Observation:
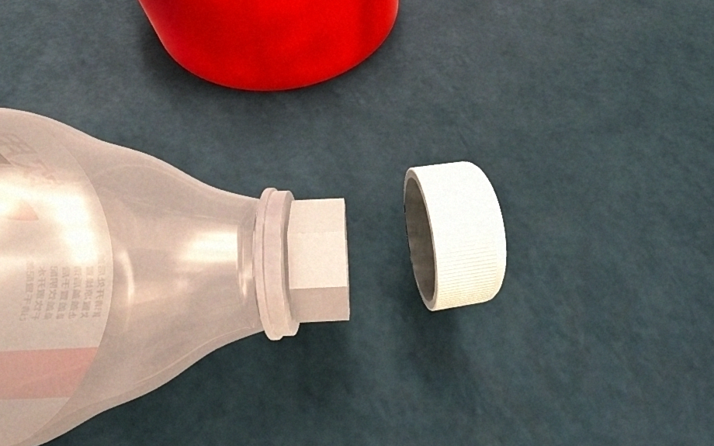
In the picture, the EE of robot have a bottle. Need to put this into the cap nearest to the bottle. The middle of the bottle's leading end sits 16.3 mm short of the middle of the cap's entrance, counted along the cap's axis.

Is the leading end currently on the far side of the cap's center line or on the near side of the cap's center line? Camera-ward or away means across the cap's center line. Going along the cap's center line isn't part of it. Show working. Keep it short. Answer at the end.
Leading end at (347, 258), cap at (418, 239)
Gap along the axis ≈ 16.3 mm
Pushed straight in, it lands at (422, 247)
Its miss has a component of 2.2 px to the near side
Scale that way ≈ 0.83 px/mm
Offset = 2.2 / 0.83 = 2.7 mm
=> near side

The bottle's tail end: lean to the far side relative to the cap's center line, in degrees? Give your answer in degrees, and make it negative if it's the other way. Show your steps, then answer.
Leading end at (347, 258)
50 mm back along its center line: (111, 269)
If it were straight, that would be at (109, 294)
The difference has a component of 3.9 px to the far side
At about 2.68 px/mm, that's 3.9 / 2.68 = 1.5 mm
Its tail end leans asin(1.5 / 50) = 2° that way, so its leading end points to the near side
=> 2

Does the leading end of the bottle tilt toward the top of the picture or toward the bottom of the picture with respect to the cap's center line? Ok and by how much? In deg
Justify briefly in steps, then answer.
Leading end at (347, 258)
50 mm back along its center line: (111, 269)
If it were straight, that would be at (109, 294)
The difference has a component of 23.5 px toward the top of the picture
At about 4.76 px/mm, that's 23.5 / 4.76 = 4.9 mm
Its tail end leans asin(4.9 / 50) = 6° that way, so its leading end points toward the bottom of the picture
=> down, 6°
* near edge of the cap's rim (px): (431, 236)
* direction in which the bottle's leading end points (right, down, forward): [1.00, -0.05, 0.02]
